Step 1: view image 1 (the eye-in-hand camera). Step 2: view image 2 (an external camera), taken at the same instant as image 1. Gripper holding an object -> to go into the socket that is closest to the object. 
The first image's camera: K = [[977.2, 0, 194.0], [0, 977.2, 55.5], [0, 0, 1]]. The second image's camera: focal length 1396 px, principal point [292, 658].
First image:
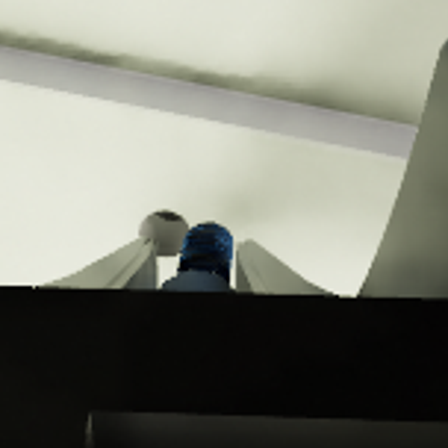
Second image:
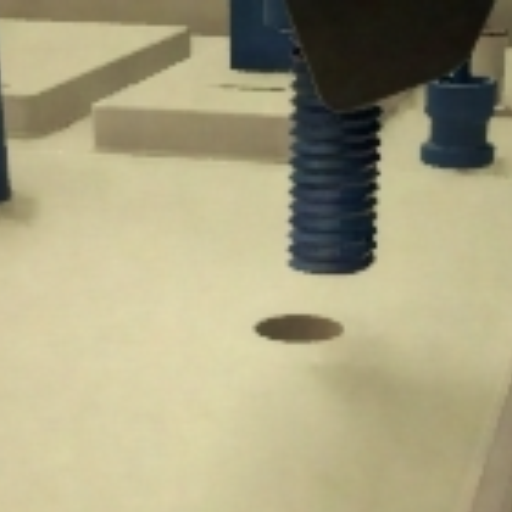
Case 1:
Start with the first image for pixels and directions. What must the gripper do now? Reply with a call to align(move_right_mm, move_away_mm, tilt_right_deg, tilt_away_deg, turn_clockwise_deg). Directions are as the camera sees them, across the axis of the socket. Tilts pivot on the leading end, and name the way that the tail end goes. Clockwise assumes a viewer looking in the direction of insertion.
align(-7.6, 4.7, 1, 0, 0)
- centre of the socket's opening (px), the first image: [164, 234]
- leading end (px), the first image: [209, 242]
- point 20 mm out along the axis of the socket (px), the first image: [150, 295]
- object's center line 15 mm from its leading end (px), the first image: [200, 290]
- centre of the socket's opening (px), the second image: [299, 327]
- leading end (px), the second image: [331, 264]
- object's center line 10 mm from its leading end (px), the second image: [334, 151]
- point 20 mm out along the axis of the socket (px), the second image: [300, 119]
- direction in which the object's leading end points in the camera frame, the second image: [-0.02, 0.86, 0.50]
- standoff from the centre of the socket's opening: 8.7 mm
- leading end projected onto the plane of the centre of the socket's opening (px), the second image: [329, 355]
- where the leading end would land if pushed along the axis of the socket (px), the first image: [212, 218]
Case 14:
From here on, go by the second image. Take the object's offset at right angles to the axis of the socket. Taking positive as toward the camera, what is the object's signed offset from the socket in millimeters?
+8.4 mm
